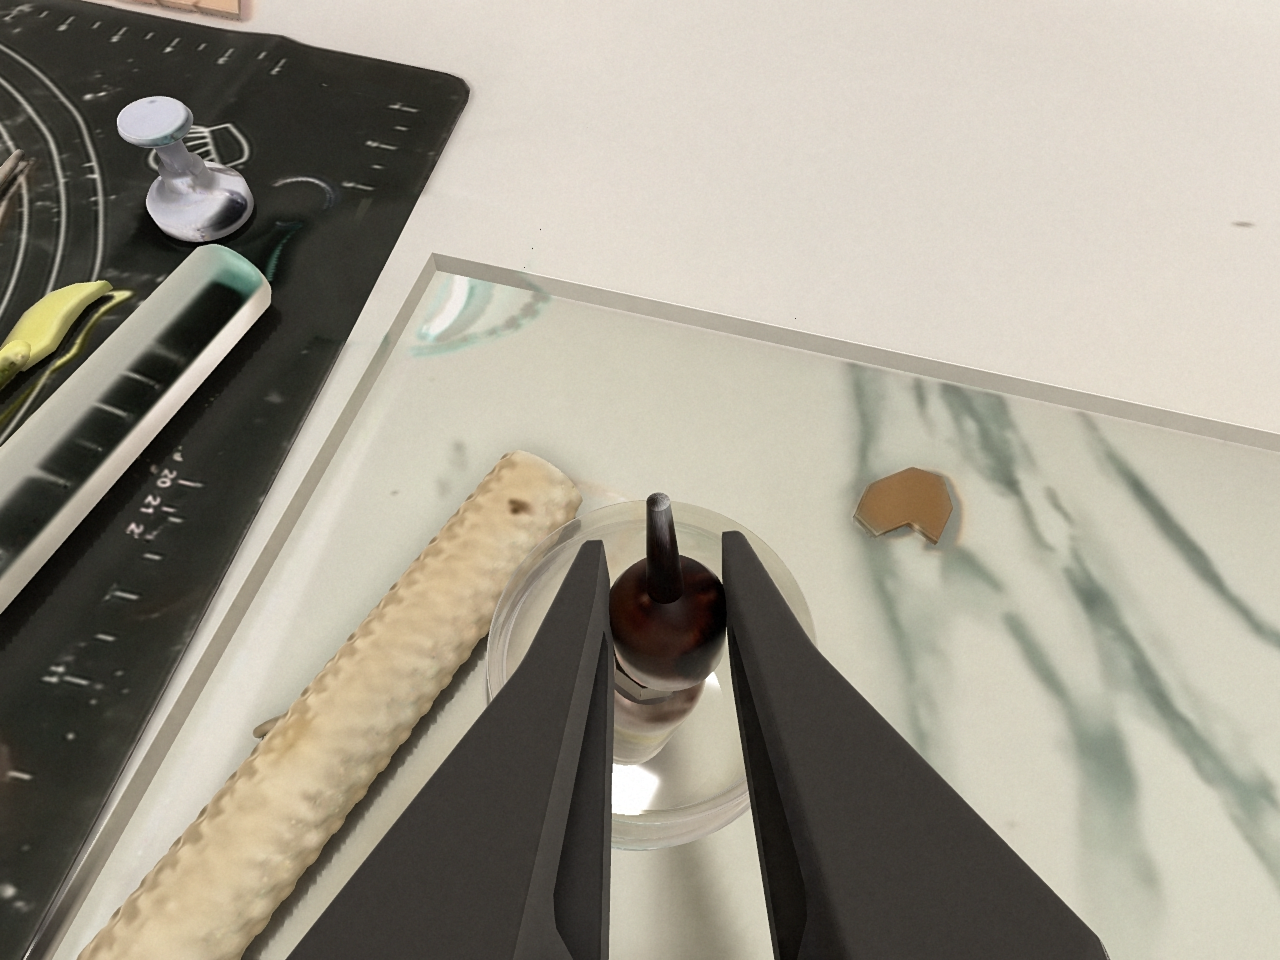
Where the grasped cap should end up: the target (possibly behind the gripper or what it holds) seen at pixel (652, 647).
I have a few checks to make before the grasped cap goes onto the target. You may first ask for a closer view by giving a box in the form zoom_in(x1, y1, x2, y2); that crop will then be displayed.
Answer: zoom_in(470, 450, 790, 770)
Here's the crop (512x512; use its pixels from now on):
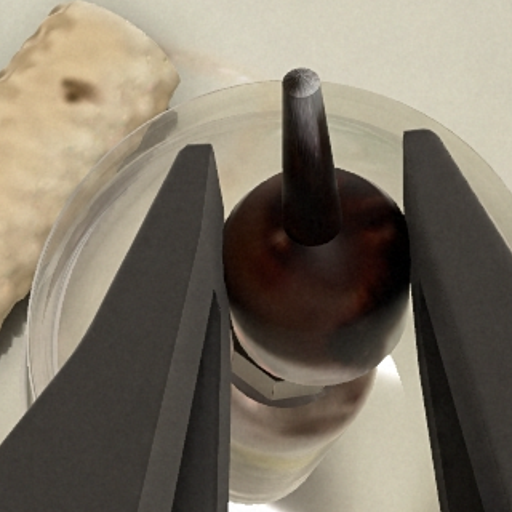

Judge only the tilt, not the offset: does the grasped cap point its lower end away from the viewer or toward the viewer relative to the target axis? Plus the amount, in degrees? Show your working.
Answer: Lower end at (319, 306)
30 mm back along its center line: (307, 160)
If it were straight, that would be at (352, 217)
The difference has a component of 42.5 px away from the viewer
At about 9.88 px/mm, that's 42.5 / 9.88 = 4.3 mm
Its top leans asin(4.3 / 30) = 8° that way, so its lower end points toward the viewer
So: Toward, 8°

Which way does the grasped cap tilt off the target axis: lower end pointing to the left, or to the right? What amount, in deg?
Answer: Right, 11°
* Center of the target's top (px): (292, 315)
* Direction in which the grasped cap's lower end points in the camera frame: [0.07, 0.63, 0.77]
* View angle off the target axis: 16°
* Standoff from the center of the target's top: 4.4 mm
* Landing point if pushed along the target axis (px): (316, 317)
